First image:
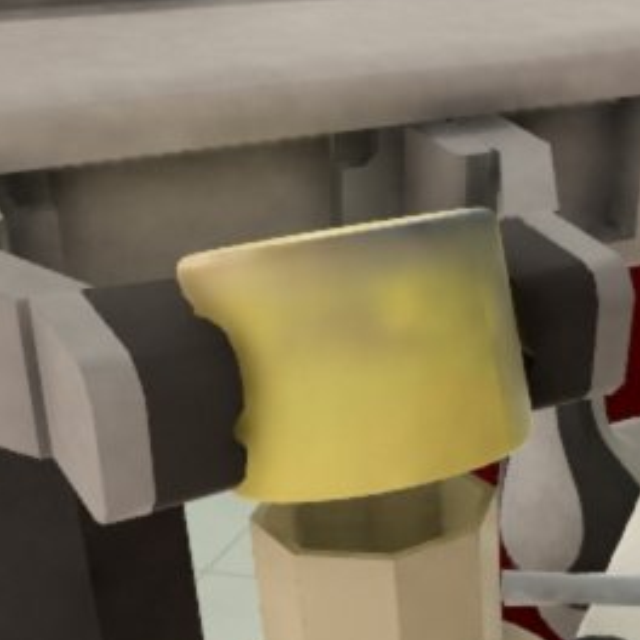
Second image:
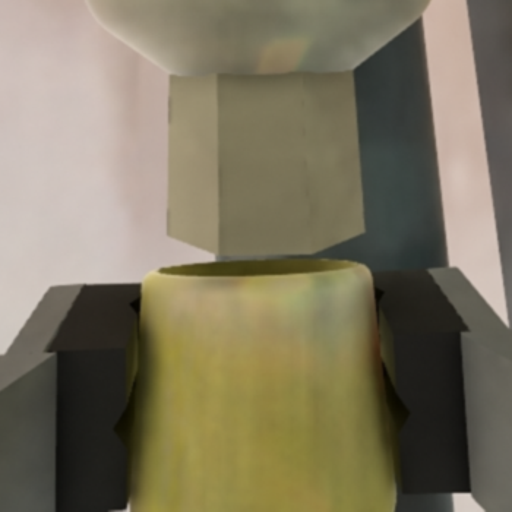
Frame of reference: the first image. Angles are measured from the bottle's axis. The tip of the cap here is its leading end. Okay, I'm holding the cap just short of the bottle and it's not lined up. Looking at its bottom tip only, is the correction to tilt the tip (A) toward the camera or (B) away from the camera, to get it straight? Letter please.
B

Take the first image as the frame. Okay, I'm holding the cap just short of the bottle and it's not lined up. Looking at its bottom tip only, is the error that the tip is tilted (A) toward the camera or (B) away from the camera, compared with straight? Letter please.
A

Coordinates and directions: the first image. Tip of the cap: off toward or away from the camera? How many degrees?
Toward, 14°

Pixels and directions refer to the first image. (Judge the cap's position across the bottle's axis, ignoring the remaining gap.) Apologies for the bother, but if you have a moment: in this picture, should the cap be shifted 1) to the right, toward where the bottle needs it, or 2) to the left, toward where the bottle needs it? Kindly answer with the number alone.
2

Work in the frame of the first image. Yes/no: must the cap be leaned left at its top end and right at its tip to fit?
no

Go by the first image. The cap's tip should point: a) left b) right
a

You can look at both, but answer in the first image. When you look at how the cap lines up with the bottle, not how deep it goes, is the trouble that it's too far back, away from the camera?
No

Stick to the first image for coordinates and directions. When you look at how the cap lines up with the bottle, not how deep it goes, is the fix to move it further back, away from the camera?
Yes

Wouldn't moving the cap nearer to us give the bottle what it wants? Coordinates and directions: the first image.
No
